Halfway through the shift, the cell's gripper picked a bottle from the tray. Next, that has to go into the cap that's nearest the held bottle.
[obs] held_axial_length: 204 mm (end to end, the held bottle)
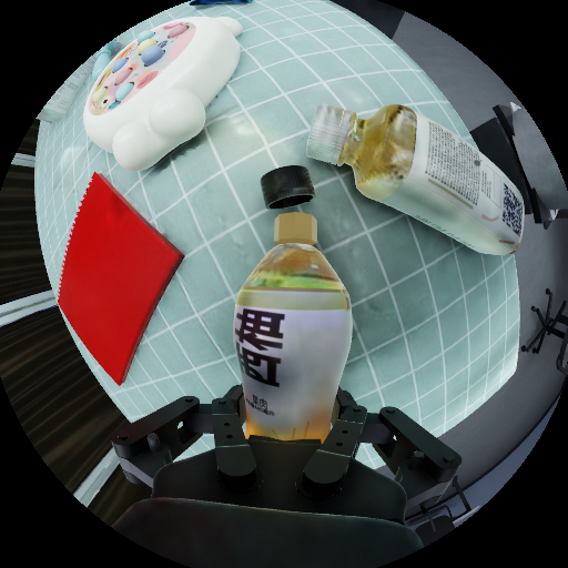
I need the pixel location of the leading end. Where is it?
(295, 219)

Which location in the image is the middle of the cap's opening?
(291, 202)

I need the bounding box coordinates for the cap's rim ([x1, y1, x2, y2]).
[269, 194, 312, 208]

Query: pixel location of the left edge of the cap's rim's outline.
(269, 207)

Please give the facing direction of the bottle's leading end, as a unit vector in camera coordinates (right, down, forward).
[0.03, -1.00, 0.03]

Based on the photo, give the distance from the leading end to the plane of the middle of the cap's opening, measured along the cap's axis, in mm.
11

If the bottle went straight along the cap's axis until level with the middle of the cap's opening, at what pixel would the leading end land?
(291, 202)

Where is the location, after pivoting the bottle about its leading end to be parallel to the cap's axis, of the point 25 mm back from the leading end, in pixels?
(305, 259)

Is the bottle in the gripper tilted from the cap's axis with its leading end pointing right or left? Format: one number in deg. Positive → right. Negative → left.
14

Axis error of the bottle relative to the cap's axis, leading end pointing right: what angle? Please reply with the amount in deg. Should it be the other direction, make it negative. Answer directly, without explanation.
14

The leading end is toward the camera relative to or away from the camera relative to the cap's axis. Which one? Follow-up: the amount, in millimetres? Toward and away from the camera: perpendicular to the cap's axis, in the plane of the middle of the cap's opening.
Unclear from this view: somewhere between 7 mm toward and 6 mm away. I'd look again from closer, or from another side.

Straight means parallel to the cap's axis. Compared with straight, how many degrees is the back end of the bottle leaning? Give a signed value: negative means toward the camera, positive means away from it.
-12°

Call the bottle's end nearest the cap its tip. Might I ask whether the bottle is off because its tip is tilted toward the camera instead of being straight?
No
